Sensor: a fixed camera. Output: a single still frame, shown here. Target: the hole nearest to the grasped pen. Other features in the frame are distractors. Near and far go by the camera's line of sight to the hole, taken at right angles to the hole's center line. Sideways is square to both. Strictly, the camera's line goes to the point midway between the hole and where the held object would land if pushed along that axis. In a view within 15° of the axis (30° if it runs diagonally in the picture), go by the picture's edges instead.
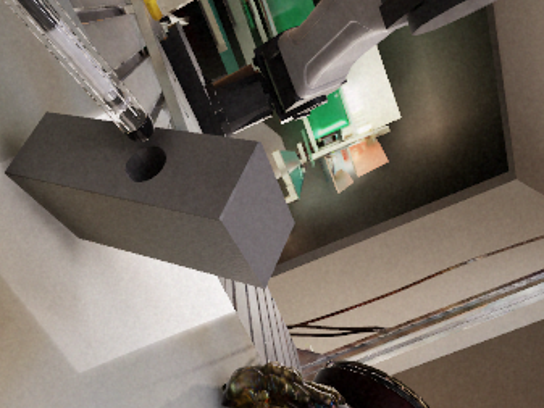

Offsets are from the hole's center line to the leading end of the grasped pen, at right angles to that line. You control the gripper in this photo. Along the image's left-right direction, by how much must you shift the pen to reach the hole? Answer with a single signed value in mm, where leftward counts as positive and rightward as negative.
+4.7 mm
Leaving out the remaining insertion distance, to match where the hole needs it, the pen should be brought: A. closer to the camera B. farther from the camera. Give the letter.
A
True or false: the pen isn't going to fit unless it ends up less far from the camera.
True
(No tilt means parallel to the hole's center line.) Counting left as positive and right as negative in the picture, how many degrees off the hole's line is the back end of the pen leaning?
5.2°
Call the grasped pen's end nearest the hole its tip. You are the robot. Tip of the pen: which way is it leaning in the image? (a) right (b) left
a
